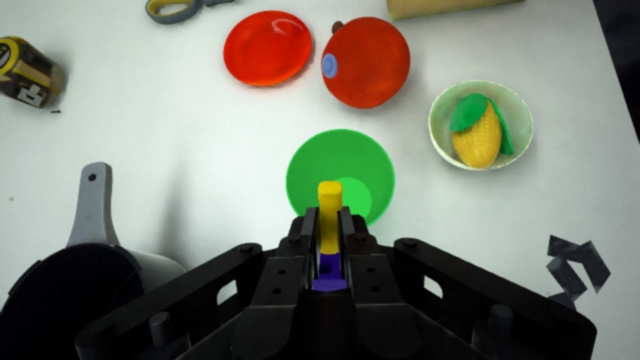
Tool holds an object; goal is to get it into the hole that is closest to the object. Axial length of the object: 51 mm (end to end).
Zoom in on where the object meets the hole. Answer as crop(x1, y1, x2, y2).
crop(280, 180, 390, 290)
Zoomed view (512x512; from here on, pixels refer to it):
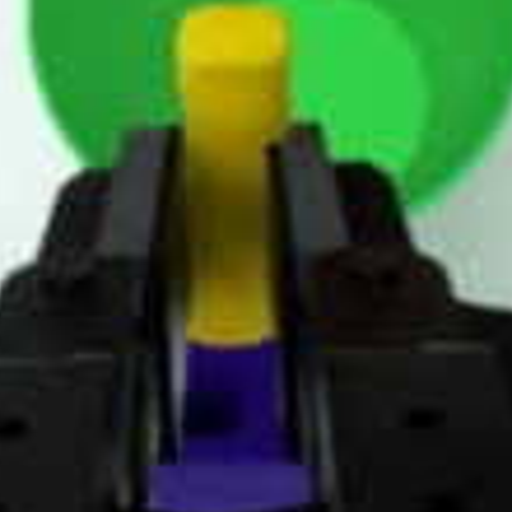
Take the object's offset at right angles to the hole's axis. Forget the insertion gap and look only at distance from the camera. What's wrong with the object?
Too close to the camera.
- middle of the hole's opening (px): (198, 403)
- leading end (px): (228, 320)
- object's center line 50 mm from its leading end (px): (232, 40)
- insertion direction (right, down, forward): [0.01, 0.74, 0.67]
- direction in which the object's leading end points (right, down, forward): [0.01, 0.75, 0.66]
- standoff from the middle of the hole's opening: 23.5 mm
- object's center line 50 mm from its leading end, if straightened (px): (235, 46)
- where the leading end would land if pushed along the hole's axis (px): (226, 415)
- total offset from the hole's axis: 4.4 mm
